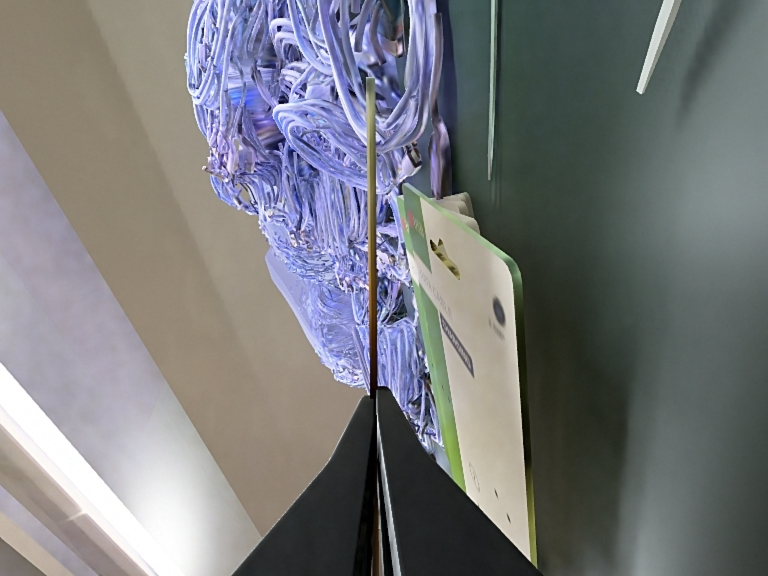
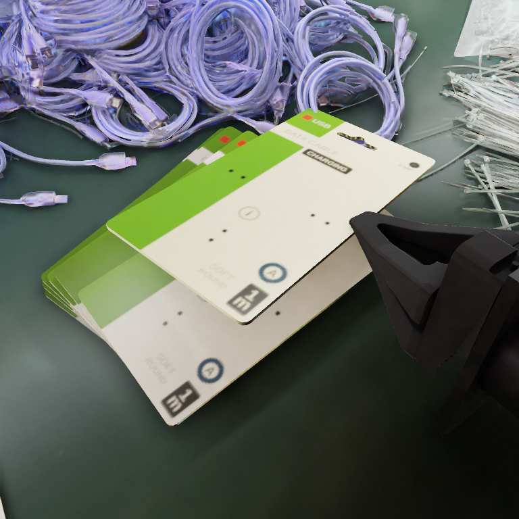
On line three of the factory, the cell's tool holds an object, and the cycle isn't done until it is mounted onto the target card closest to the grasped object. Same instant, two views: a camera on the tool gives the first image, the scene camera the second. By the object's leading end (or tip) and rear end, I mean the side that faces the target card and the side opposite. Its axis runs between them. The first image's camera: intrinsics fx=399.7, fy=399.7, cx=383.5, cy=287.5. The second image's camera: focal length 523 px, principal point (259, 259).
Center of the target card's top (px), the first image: (466, 423)
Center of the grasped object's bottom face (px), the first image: (375, 362)
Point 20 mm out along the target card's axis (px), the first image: (420, 437)
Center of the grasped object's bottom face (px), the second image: (286, 191)
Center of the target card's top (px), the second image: (251, 262)
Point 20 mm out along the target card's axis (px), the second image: (249, 243)
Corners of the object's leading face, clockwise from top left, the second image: (100, 226), (310, 109), (438, 162), (245, 328)
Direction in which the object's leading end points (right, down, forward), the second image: [-0.04, 0.73, 0.68]
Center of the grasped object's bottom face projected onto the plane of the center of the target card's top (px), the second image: (285, 223)
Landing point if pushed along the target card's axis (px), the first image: (449, 342)
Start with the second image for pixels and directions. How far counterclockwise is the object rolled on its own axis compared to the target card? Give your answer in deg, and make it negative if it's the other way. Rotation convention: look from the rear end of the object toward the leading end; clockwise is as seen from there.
10
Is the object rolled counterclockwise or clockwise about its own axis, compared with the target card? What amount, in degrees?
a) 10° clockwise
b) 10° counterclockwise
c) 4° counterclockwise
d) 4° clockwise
b
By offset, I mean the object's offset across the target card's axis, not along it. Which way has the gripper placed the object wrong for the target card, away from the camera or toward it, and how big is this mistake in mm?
Away from the camera, 29.2 mm.
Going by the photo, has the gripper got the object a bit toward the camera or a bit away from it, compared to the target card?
A bit away from the camera, 29.2 mm.
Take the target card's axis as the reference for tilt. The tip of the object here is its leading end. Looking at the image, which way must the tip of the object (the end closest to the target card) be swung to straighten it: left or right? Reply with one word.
right
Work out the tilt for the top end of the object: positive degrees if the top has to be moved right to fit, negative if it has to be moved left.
-3°
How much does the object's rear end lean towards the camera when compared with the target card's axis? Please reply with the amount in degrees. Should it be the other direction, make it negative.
-14
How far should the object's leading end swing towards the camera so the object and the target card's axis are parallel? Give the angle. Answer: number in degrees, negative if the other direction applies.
-14
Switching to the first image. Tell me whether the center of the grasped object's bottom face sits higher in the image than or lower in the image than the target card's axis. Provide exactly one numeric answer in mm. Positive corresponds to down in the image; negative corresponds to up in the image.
-32.5
